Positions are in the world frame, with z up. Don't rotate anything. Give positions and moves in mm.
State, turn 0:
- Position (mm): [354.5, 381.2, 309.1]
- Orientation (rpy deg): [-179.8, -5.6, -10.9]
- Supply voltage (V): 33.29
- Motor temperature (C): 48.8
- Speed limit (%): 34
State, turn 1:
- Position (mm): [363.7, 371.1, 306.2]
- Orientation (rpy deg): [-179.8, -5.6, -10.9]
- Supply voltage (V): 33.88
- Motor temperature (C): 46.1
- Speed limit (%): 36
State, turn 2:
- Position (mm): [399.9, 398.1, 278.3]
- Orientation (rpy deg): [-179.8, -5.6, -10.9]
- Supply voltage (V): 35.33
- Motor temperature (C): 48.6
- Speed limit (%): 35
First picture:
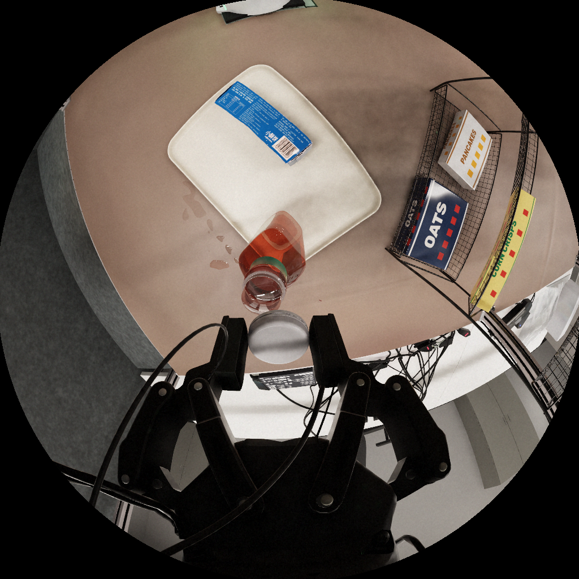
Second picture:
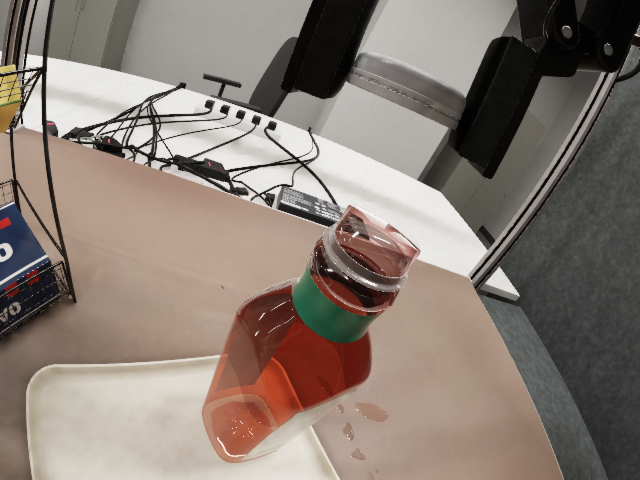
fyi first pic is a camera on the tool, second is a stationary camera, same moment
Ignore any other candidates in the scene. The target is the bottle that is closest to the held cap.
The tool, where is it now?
[399.9, 398.1, 278.3]

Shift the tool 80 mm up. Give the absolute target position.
[399.9, 398.1, 358.3]

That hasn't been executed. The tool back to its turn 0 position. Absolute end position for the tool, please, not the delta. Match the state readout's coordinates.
[354.5, 381.2, 309.1]
